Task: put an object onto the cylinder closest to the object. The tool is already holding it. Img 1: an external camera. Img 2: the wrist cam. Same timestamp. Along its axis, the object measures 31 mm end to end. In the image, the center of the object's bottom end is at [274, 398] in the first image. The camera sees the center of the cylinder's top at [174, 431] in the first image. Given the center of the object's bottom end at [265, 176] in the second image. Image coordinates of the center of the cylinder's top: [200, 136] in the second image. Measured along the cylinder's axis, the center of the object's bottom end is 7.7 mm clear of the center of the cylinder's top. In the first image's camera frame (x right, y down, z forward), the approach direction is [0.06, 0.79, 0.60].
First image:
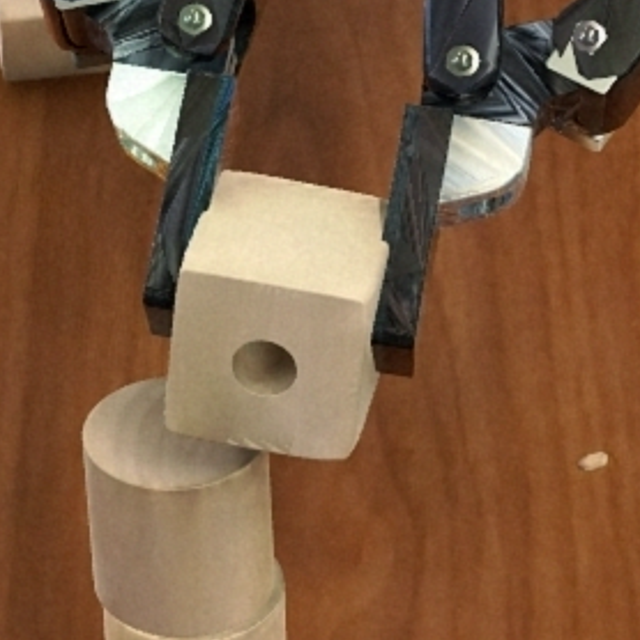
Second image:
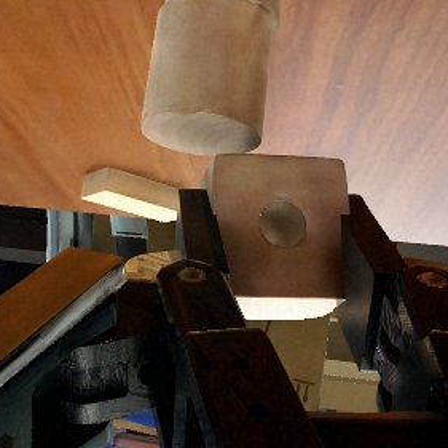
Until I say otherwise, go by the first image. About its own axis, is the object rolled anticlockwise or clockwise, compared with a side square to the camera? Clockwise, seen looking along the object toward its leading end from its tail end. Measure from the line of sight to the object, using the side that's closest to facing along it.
Clockwise
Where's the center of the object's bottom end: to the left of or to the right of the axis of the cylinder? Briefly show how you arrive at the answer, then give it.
Leading end at [274, 398], cylinder at [174, 431]
Gap along the axis ≈ 7.7 mm
Pushed straight on, it lands at [276, 437]
Its miss has a component of 101.1 px to the right
Scale that way ≈ 6.51 px/mm
Offset = 101.1 / 6.51 = 15.5 mm
Answer: Right
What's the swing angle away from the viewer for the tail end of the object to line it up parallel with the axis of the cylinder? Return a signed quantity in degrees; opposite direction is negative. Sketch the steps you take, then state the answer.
If it were straight, the object would be seen about 52° from end-on
It's seen about 54° from end-on
Its tail end leans 54 - 52 = 2° away from the viewer, so its leading end points toward the viewer
Answer: -2
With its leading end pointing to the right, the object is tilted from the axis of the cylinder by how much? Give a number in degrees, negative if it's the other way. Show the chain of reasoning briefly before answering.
Leading end at [274, 398]
30 mm back along its center line: [291, 236]
If it were straight, that would be at [269, 239]
The difference has a component of 22.3 px to the right
At about 6.73 px/mm, that's 22.3 / 6.73 = 3.3 mm
Its tail end leans asin(3.3 / 30) = 6° that way, so its leading end points to the left
Answer: -6
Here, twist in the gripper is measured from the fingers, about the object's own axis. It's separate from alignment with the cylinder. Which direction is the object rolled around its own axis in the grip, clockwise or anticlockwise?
Clockwise
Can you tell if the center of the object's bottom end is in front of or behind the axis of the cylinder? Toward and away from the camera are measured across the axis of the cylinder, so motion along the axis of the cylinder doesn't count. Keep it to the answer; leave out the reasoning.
In front
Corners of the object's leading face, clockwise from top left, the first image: [202, 328], [385, 362], [349, 470], [161, 434]
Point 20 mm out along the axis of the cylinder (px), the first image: [169, 327]
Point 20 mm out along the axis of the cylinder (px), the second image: [191, 219]
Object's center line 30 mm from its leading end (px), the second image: [269, 308]
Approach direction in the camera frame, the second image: [0.12, -0.94, 0.33]
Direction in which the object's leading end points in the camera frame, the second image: [0.01, -0.93, 0.37]
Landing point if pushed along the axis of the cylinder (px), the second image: [267, 144]
